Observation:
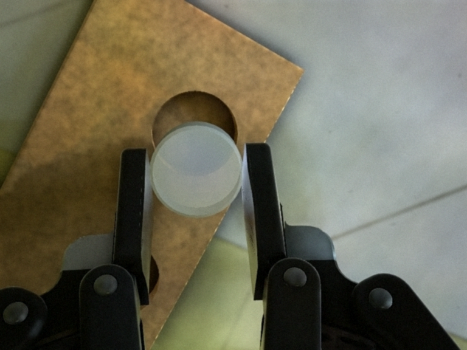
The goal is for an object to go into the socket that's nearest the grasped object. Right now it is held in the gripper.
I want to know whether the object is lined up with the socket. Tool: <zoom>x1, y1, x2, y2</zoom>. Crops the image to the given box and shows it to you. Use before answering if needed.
<zoom>40, 60, 260, 280</zoom>
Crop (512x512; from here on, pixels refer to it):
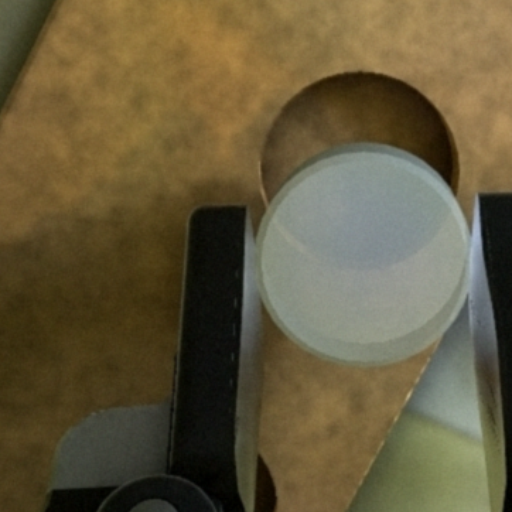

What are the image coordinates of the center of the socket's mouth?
[360, 172]

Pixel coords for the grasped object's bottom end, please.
[364, 244]

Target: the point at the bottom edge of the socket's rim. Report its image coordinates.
[361, 271]

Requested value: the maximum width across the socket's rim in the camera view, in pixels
201 px

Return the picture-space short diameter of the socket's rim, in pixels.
198 px

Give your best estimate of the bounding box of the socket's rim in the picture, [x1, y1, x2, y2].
[259, 72, 458, 269]

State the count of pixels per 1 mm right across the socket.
7.3

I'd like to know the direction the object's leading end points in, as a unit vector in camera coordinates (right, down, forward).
[-0.06, -0.19, 0.98]

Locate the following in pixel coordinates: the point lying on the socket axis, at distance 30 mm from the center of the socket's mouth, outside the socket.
[374, 206]

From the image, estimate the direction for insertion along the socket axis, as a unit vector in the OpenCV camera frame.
[-0.12, -0.20, 0.97]

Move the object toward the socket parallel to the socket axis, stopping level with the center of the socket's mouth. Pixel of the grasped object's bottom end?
[360, 231]

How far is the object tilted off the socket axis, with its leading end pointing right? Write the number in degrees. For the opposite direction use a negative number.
4

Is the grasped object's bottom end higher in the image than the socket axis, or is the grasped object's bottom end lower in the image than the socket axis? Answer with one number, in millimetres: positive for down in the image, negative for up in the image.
8.3

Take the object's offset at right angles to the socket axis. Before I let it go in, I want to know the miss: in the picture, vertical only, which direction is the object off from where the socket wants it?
Down
